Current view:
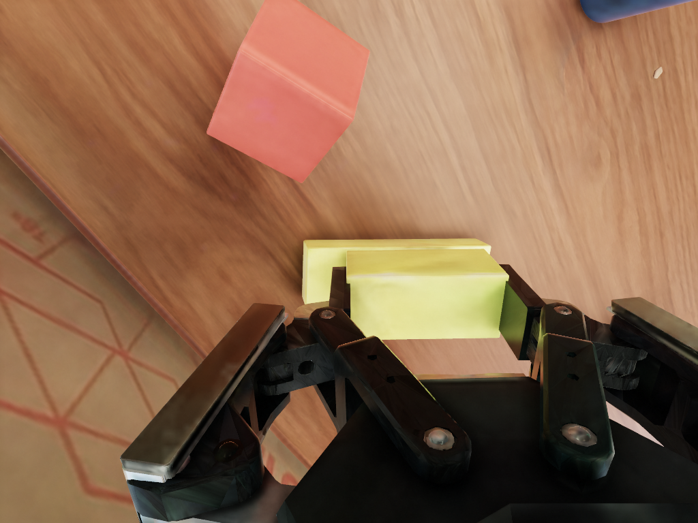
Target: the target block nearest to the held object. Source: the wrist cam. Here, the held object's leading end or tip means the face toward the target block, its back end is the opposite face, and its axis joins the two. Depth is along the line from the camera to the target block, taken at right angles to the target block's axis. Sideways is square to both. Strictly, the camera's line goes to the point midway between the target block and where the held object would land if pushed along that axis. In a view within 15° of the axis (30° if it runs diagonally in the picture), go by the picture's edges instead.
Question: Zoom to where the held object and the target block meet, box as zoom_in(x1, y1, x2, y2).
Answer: zoom_in(190, 153, 560, 523)
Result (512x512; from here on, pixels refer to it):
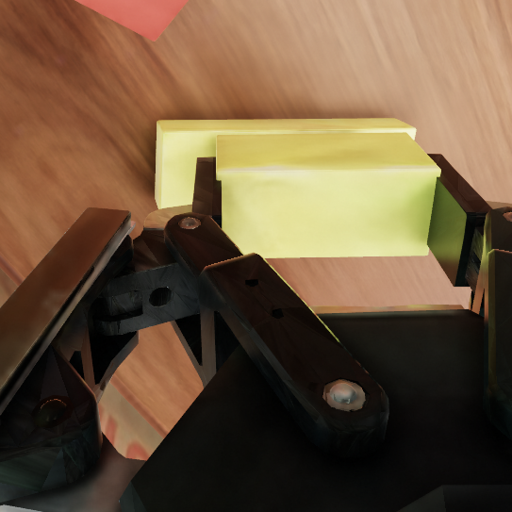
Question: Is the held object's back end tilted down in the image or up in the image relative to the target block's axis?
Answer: down
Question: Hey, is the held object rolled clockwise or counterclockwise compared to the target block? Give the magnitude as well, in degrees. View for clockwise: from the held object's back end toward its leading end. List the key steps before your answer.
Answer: Across its leading end, its midline runs from (216, 173) to (402, 171)
Matched to the target block, that would run from (217, 166) to (401, 178)
So it's rolled about 5° counterclockwise
=> counterclockwise, 5 degrees
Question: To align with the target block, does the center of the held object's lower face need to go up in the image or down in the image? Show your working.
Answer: Leading end at (309, 172), target block at (293, 171)
Gap along the axis ≈ 8.6 mm
Pushed straight on, it lands at (299, 162)
Its miss has a component of 10.3 px up in the image
Scale that way ≈ 2.97 px/mm
Offset = 10.3 / 2.97 = 3.5 mm
=> down
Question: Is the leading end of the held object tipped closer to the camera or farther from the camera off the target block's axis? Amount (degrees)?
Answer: farther, 8 degrees
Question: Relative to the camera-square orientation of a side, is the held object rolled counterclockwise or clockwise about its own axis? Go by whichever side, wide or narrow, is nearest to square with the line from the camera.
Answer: clockwise
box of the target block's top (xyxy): [159, 127, 417, 217]
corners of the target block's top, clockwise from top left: (162, 131), (417, 127), (403, 204), (159, 217)
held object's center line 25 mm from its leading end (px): (323, 210)
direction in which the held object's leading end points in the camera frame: [0.00, -0.39, 0.92]
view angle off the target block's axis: 31 degrees
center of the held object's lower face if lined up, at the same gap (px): (302, 180)
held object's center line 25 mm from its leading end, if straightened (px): (344, 205)
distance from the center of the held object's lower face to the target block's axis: 3.5 mm
